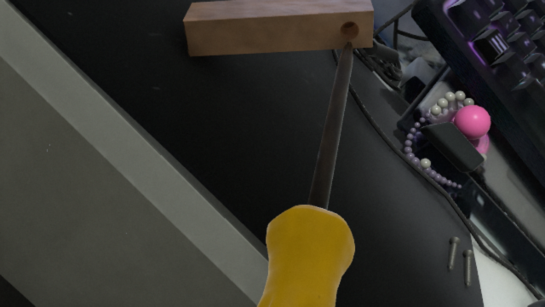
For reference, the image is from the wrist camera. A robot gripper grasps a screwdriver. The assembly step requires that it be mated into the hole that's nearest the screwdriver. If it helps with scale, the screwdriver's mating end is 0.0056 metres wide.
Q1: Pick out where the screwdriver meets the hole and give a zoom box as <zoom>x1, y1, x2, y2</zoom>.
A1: <zoom>280, 0, 380, 100</zoom>
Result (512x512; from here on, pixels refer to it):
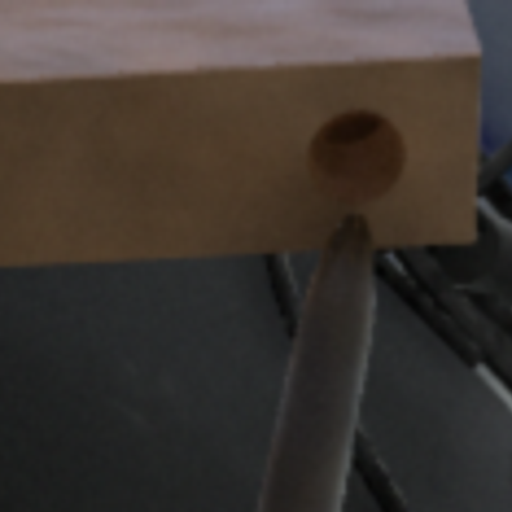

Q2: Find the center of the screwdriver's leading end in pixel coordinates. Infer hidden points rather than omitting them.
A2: (356, 220)

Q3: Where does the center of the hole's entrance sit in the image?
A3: (356, 158)

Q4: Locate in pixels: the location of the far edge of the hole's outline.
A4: (364, 203)

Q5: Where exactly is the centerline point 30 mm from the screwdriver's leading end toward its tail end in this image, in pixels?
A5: (318, 406)

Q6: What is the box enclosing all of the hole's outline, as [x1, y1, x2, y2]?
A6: [306, 110, 405, 204]

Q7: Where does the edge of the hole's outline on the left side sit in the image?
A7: (307, 168)

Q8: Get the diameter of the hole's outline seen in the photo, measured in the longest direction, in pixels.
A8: 100 px

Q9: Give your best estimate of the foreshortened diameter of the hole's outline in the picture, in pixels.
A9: 91 px

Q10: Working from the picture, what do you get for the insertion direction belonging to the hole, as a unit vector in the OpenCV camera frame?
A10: [0.05, -0.57, 0.82]

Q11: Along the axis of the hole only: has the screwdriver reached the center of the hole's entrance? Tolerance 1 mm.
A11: yes

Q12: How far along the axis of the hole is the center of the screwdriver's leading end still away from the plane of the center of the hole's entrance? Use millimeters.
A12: 0.6 mm

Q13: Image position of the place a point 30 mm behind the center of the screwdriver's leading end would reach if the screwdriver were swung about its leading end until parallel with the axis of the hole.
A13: (384, 374)

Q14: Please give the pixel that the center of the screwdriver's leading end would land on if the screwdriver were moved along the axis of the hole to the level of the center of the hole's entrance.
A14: (355, 217)

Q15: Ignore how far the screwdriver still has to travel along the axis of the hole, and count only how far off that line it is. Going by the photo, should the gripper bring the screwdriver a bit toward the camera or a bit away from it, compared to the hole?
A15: A bit toward the camera, 5.3 mm.

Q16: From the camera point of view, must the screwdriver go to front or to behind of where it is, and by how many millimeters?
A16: To front, 5.3 mm

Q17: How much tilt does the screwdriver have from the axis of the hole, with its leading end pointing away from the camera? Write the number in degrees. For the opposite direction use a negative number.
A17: -4

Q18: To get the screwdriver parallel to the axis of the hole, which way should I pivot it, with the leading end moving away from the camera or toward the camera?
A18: away
